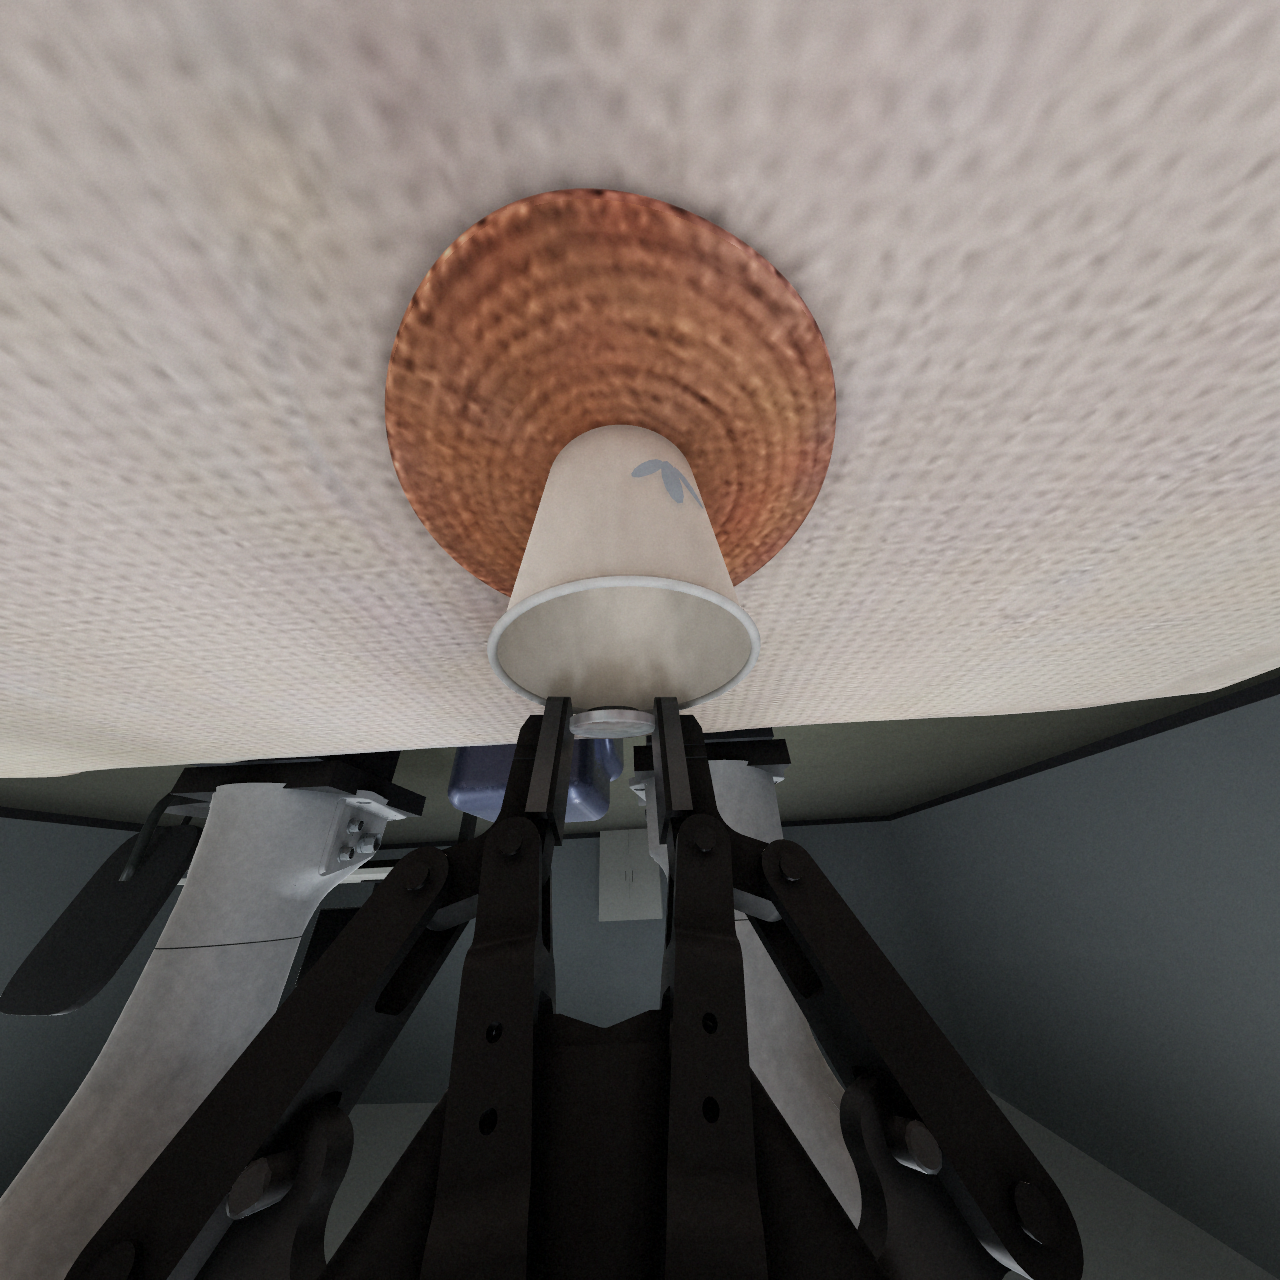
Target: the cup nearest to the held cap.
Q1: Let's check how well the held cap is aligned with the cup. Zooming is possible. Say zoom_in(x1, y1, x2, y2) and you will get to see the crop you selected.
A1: zoom_in(360, 380, 820, 840)
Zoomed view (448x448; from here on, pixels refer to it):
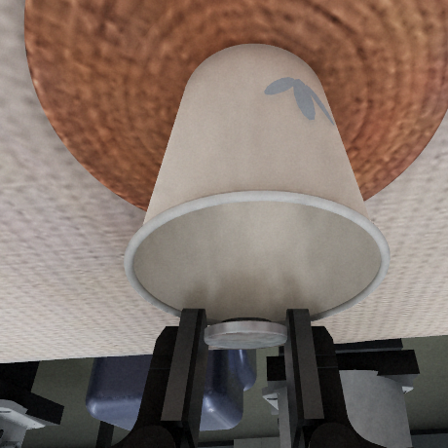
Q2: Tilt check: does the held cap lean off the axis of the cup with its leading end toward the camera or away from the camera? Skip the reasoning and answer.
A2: toward
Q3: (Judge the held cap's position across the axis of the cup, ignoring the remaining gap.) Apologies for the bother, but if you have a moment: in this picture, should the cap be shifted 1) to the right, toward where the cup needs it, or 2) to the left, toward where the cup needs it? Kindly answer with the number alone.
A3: 1
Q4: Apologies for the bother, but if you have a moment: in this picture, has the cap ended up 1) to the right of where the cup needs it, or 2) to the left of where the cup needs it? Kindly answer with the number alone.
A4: 2
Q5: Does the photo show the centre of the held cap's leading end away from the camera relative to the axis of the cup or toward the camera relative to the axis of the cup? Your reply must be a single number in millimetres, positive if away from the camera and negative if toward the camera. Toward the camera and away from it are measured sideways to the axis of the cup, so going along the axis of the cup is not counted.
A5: 24.5
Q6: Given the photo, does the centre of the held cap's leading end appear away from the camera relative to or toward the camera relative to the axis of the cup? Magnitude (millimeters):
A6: away, 24.5 mm
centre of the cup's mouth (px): (259, 281)
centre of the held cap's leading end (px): (246, 323)
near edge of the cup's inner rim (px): (260, 202)
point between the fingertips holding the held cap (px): (246, 341)
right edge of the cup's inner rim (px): (378, 279)
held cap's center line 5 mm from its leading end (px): (246, 338)
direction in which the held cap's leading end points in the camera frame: [-0.03, -0.92, 0.40]
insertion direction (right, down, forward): [-0.04, -0.84, 0.54]
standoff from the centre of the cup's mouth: 2.4 mm
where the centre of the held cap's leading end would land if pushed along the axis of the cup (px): (246, 316)
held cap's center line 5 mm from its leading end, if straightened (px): (246, 337)
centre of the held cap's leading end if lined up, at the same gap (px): (259, 289)
